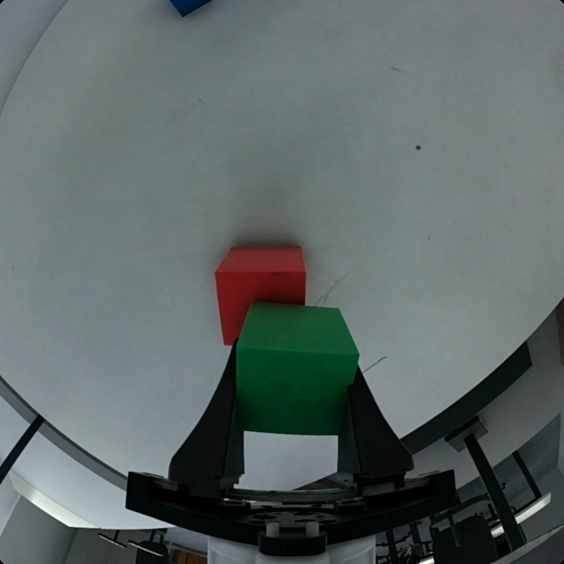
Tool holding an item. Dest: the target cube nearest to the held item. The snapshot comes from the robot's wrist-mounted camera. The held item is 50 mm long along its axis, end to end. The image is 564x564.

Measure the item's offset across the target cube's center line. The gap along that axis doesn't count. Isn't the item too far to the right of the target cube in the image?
Yes

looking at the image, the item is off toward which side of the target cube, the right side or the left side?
the right side

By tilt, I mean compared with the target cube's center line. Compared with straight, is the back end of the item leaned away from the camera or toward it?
Toward the camera

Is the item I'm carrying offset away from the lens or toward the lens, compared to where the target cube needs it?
It's offset away from the lens.

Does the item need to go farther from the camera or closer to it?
Closer to the camera, by 17.8 mm.

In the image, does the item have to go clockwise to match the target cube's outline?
No.

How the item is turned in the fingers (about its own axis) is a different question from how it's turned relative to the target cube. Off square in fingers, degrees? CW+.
+5.2°
